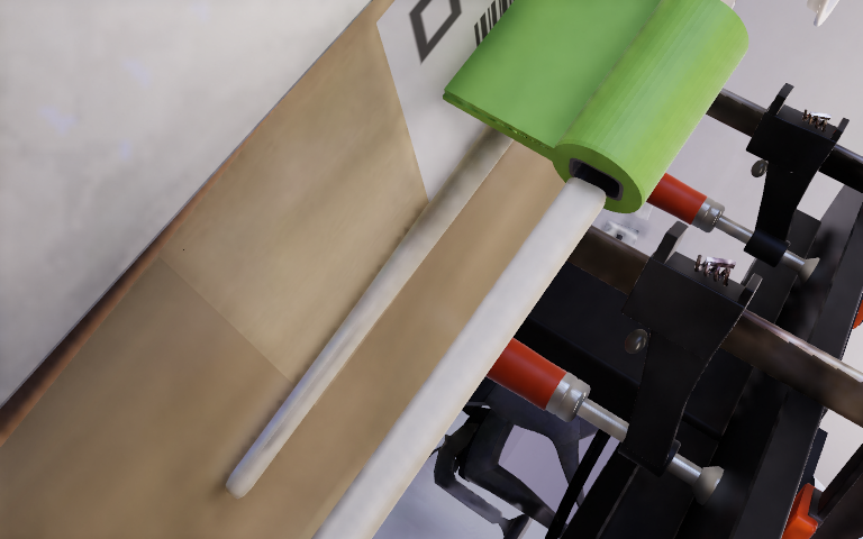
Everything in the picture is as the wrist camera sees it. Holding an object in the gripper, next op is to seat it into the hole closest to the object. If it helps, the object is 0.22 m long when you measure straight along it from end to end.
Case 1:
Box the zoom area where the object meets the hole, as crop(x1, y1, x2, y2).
crop(510, 140, 710, 340)
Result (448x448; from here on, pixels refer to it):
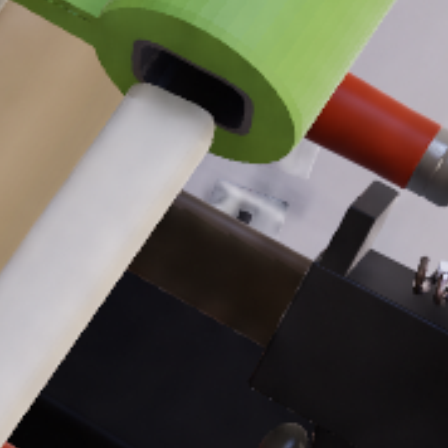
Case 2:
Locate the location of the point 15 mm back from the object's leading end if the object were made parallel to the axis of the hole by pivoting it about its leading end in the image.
[31, 314]
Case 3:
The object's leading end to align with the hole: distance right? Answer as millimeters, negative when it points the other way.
0
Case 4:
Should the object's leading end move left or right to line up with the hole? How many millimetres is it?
0 mm
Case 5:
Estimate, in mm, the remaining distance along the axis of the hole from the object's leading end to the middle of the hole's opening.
2 mm
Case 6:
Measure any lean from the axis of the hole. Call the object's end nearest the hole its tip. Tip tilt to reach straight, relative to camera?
12° toward the camera.
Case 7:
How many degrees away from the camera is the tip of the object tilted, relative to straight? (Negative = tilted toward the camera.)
12°
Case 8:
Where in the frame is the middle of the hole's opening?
[191, 87]
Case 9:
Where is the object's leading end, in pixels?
[173, 112]
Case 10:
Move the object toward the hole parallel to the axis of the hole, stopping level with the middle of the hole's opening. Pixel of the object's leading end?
[190, 88]
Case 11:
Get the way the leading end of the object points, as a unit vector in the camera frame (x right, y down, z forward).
[0.54, -0.70, 0.46]
